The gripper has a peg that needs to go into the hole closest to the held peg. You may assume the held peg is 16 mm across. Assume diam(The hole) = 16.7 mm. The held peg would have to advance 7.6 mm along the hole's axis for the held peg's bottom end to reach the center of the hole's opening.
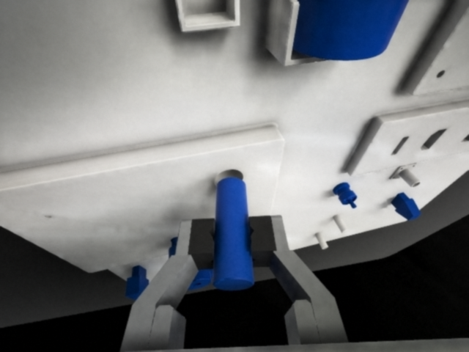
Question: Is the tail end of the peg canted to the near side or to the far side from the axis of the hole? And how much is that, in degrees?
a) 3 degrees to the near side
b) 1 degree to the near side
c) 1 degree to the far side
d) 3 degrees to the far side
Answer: a

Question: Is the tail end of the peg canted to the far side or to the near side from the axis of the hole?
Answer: near side

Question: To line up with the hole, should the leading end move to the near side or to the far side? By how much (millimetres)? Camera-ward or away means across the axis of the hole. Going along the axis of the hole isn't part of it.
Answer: 3.3 mm to the far side

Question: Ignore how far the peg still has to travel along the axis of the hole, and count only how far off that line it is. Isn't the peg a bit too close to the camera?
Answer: Yes

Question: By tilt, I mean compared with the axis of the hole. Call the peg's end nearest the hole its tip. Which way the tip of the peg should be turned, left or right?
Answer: It should be turned to the left.

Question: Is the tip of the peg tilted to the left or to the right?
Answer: The tip is tilted to the right.
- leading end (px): (231, 186)
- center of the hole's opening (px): (228, 179)
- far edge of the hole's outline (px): (231, 188)
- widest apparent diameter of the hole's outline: 29 px
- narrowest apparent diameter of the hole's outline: 18 px
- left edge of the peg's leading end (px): (216, 188)
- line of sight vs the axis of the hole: 51 degrees
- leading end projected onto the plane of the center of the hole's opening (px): (228, 176)
